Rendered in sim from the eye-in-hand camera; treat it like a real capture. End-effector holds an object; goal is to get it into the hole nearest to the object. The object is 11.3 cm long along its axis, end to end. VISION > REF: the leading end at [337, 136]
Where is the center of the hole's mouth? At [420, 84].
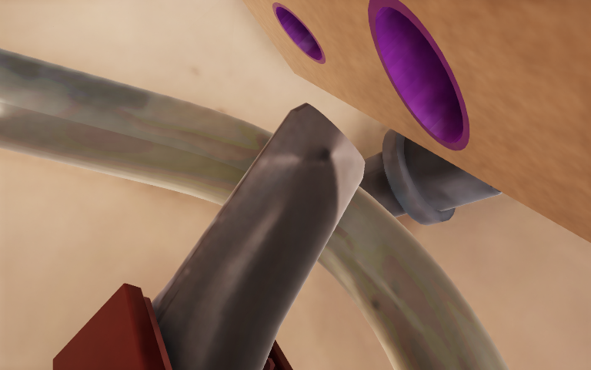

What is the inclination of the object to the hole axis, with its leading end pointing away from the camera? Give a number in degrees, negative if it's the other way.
5
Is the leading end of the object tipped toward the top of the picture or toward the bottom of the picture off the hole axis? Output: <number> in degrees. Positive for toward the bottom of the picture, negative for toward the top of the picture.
-13
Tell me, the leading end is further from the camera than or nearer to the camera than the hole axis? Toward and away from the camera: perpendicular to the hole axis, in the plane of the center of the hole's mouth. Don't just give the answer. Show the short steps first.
Leading end at [337, 136], hole at [420, 84]
Gap along the axis ≈ 16.2 mm
Pushed straight in, it lands at [385, 88]
Its miss has a component of 26.8 px further from the camera
Scale that way ≈ 1.71 px/mm
Offset = 26.8 / 1.71 = 15.7 mm
Answer: further
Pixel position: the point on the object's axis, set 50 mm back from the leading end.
[220, 319]
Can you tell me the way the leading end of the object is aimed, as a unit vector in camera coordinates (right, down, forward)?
[0.54, -0.84, 0.09]
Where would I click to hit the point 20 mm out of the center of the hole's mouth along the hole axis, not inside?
[348, 155]
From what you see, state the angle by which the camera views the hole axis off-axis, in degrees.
68°
